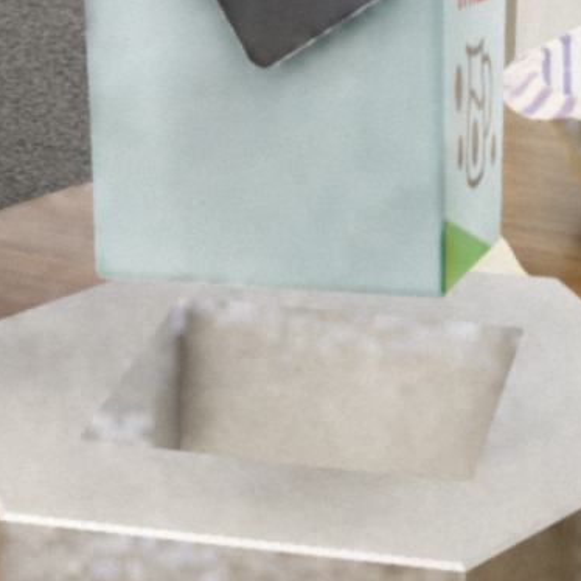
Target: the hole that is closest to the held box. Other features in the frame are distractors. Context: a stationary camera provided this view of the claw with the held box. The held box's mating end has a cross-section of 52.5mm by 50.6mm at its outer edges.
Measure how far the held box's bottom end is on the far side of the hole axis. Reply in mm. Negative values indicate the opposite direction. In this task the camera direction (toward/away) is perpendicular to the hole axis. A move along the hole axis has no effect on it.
4
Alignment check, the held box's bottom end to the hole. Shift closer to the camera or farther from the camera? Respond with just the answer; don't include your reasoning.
closer
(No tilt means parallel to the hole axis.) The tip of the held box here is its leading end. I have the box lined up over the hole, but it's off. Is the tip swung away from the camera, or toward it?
Toward the camera.
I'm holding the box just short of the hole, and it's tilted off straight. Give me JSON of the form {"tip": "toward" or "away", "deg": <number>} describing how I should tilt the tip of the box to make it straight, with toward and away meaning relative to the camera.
{"tip": "away", "deg": 10.3}
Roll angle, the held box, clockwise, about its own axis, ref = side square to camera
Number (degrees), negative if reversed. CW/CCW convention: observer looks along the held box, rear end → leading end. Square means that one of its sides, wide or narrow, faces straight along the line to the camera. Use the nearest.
13.3
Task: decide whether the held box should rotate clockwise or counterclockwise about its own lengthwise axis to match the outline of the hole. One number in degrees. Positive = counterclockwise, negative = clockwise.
1.4
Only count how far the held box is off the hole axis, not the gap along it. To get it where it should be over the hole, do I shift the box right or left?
right
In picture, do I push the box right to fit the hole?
Yes
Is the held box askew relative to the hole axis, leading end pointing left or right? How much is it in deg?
1.0° right
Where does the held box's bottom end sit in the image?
(307, 265)
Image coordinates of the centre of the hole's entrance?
(312, 381)
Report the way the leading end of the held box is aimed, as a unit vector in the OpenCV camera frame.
[0.01, 0.98, 0.22]
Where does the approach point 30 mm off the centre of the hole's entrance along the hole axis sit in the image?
(315, 190)
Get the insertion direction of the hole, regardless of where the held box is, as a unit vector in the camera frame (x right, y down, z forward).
[-0.01, 0.92, 0.39]
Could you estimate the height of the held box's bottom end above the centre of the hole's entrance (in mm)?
17
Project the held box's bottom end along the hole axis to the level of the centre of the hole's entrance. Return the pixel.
(305, 369)
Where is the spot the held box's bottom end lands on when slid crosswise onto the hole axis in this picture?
(314, 276)
